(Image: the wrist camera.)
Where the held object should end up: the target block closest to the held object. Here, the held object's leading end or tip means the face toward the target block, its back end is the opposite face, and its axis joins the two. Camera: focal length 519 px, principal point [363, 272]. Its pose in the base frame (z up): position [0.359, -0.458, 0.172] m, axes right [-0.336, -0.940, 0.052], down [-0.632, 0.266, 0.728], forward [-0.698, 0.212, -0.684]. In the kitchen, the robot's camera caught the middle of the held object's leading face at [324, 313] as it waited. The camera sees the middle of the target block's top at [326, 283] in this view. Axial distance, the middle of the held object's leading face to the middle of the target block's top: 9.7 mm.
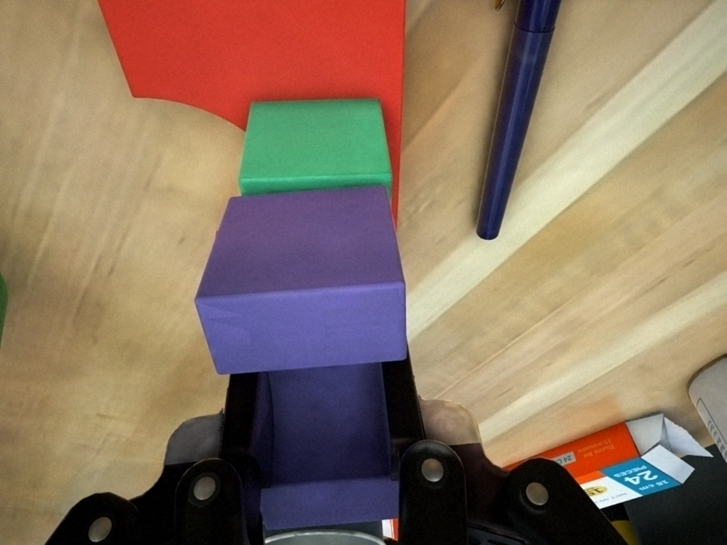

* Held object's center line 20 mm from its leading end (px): [324, 366]
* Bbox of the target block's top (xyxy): [234, 172, 394, 361]
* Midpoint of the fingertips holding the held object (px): [323, 326]
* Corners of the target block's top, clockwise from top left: [234, 180], [394, 172], [388, 355], [278, 361]
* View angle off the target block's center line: 48°
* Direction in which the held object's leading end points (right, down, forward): [-0.06, -0.57, 0.82]
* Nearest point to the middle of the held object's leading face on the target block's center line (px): [326, 310]
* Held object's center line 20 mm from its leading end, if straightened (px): [324, 376]
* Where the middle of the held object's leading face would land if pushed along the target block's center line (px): [324, 287]
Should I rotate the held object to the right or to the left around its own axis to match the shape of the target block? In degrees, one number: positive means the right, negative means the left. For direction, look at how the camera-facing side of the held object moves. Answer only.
2
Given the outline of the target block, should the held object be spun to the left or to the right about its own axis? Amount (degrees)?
Right, 2°
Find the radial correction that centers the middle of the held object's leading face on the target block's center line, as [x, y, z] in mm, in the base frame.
[1.3, -1.0, 0.0]
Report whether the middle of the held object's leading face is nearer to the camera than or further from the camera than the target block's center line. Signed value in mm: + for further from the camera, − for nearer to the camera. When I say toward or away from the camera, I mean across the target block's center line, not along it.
2
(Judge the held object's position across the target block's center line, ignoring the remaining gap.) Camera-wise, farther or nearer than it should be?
Farther
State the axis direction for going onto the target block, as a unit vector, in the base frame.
[0.00, 0.00, -1.00]
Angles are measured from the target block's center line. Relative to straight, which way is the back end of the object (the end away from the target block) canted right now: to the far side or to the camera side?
Camera side
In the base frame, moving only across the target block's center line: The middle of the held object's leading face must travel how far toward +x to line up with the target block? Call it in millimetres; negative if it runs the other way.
1
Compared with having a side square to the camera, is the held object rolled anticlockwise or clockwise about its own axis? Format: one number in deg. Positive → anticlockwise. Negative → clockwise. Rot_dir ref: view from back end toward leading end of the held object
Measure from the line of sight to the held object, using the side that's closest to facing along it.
6
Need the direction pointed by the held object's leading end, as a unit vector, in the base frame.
[-0.19, 0.08, -0.98]
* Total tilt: 12°
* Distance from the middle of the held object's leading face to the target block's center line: 2 mm
